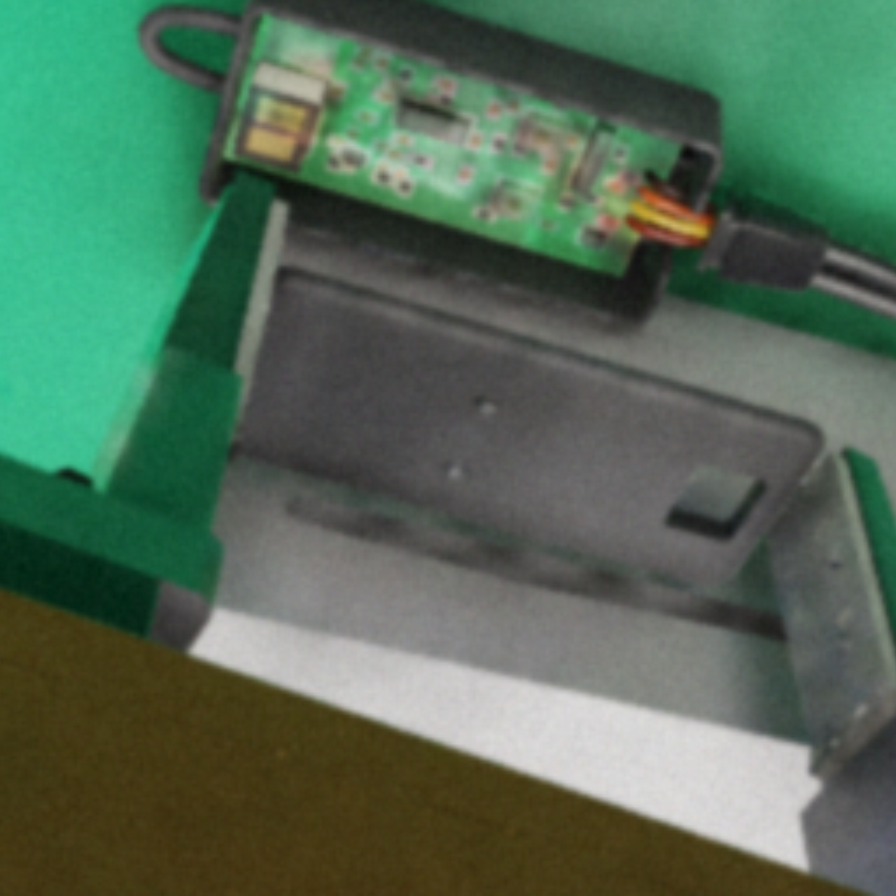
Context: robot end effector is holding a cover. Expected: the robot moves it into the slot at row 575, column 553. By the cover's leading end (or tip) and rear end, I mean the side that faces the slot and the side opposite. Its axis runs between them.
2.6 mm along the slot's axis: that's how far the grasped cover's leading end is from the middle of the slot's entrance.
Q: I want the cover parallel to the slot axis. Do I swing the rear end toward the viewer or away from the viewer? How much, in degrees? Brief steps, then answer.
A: Leading end at (472, 519)
30 mm back along its center line: (544, 379)
If it were straight, that would be at (547, 349)
The difference has a component of 25.7 px toward the viewer
At about 5.61 px/mm, that's 25.7 / 5.61 = 4.6 mm
Its rear end leans asin(4.6 / 30) = 9° that way, so its leading end points away from the viewer
Answer: Away, 9°
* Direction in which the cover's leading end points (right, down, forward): [-0.35, 0.66, 0.67]
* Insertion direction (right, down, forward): [-0.35, 0.76, 0.55]
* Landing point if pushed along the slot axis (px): (466, 532)
